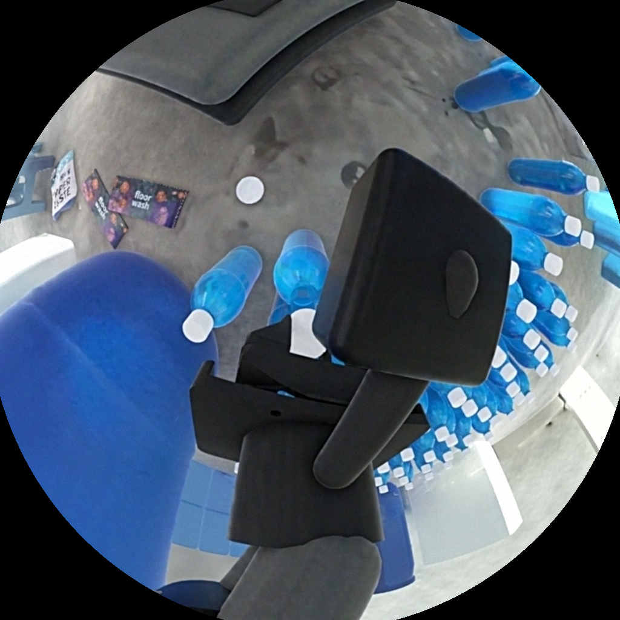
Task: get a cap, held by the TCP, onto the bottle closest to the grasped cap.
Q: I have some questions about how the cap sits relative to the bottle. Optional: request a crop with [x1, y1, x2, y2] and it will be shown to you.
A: [260, 270, 360, 370]
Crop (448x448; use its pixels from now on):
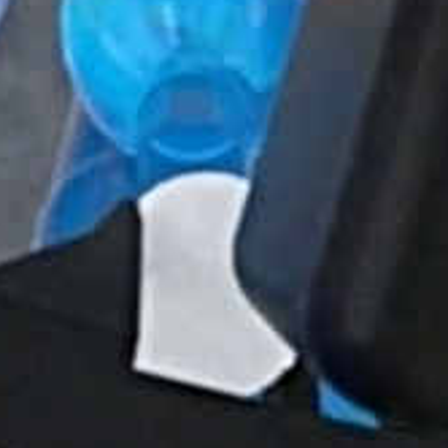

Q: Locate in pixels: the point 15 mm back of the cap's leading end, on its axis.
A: x=207, y=300

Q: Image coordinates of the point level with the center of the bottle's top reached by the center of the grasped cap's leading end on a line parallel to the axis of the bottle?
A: x=206, y=142

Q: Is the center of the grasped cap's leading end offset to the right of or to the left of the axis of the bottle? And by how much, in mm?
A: right, 3 mm

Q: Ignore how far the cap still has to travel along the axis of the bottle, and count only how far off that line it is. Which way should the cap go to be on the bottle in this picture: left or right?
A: left

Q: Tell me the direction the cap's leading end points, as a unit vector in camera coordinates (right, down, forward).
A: [-0.01, -0.50, 0.87]

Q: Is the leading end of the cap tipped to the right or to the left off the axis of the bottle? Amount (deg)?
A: right, 1.0°

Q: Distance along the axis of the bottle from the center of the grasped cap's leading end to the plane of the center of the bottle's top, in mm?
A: 41 mm

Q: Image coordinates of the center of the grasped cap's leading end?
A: x=208, y=249

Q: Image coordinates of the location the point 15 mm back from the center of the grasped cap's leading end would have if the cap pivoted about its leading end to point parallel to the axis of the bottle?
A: x=209, y=300

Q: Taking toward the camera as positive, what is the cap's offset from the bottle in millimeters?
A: 6 mm

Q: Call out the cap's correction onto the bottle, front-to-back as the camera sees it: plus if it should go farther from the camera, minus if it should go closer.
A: +6 mm

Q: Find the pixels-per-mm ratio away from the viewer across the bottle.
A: 4.1
